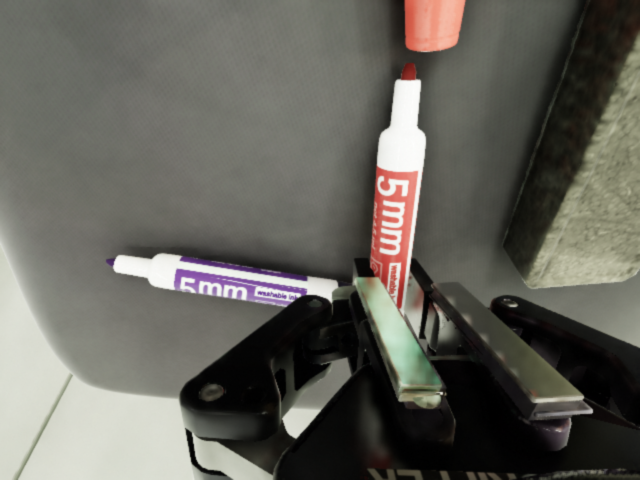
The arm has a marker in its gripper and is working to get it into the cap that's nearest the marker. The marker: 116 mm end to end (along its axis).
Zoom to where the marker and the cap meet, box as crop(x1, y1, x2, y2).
crop(330, 10, 500, 180)
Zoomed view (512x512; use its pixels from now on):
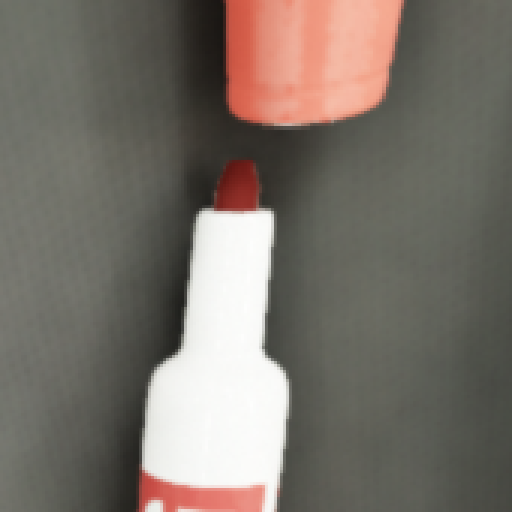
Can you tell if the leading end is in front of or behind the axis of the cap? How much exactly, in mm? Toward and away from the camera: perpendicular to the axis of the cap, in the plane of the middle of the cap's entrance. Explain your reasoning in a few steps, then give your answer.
Leading end at (240,160), cap at (304,104)
Gap along the axis ≈ 6.3 mm
Pushed straight in, it lands at (243,98)
Its miss has a component of 10.8 px away from the viewer
Scale that way ≈ 2.55 px/mm
Offset = 10.8 / 2.55 = 4.2 mm
=> Behind, 4.2 mm
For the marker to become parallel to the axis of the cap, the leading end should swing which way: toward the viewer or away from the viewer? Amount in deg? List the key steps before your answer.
Leading end at (240,160)
30 mm back along its center line: (214,427)
If it were straight, that would be at (229,406)
The difference has a component of 28.0 px toward the viewer
At about 3.78 px/mm, that's 28.0 / 3.78 = 7.4 mm
Its tail end leans asin(7.4 / 30) = 14° that way, so its leading end points away from the viewer
=> Toward, 14°
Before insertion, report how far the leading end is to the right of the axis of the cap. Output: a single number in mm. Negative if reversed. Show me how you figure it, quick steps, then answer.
Leading end at (240,160), cap at (304,104)
Gap along the axis ≈ 6.3 mm
Pushed straight in, it lands at (243,98)
Its miss has a component of 62.1 px to the left
Scale that way ≈ 9.8 px/mm
Offset = 62.1 / 9.8 = 6.3 mm
=> -6.3
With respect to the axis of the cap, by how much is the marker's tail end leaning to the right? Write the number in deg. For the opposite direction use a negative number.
-3
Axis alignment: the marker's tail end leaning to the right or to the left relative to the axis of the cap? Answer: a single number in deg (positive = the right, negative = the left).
-3
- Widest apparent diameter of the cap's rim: 136 px
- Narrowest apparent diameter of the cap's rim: 35 px
